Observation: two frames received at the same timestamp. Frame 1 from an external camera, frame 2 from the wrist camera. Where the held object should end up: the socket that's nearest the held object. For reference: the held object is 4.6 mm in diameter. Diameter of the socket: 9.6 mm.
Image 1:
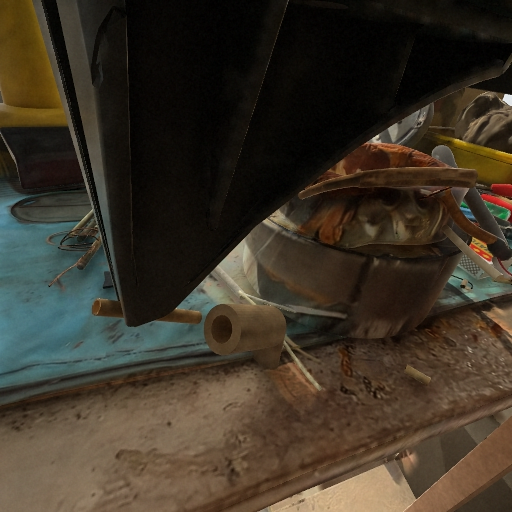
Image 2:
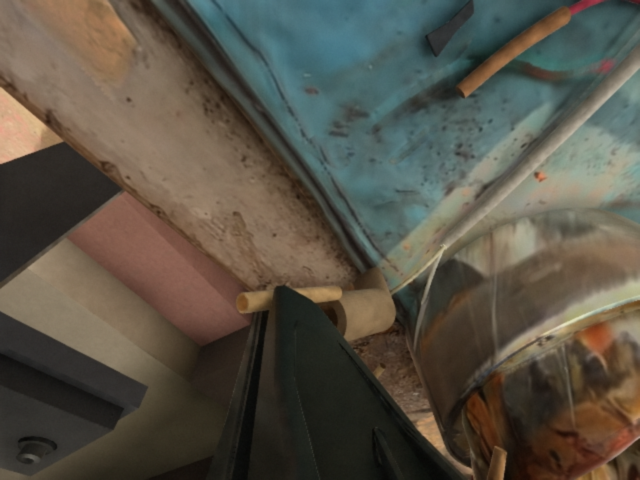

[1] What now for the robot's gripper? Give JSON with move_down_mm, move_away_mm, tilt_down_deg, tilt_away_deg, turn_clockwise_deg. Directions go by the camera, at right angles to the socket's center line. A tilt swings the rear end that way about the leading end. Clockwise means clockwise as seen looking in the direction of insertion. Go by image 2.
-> {"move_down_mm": 7.9, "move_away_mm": 7.2, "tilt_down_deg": -1, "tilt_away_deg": 5, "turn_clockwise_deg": 0}
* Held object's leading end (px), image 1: (197, 317)
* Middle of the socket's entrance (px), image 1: (221, 329)
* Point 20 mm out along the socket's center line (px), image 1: (174, 332)
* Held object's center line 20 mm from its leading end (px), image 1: (149, 312)
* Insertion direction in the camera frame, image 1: [0.57, 0.16, 0.81]
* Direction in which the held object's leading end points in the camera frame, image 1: [0.58, 0.24, 0.77]
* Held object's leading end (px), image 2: (336, 292)
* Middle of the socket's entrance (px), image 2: (326, 319)
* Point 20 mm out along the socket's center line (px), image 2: (279, 328)
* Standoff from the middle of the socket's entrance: 0.16 cm
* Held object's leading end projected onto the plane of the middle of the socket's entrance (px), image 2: (339, 292)
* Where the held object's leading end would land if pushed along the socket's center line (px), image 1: (200, 317)

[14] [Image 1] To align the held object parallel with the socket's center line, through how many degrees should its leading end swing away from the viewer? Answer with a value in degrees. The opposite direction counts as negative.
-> 1
